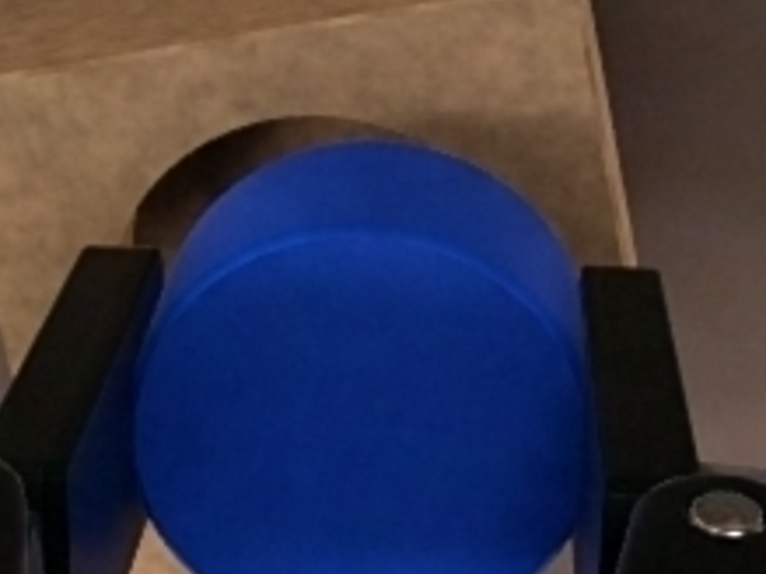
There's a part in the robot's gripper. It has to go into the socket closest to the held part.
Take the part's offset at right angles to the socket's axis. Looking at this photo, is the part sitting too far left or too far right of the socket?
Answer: It's sitting too far right.
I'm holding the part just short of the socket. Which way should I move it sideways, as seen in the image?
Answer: Left.
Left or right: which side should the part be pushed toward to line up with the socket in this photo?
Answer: left
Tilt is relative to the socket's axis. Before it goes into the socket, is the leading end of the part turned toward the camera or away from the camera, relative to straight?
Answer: away
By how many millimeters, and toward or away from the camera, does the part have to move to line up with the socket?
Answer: 2.5 mm away from the camera.
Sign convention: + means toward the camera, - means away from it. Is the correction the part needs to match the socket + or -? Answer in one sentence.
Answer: The correction is -.
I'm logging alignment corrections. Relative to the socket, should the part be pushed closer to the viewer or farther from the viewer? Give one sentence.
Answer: It should be pushed farther from the viewer.
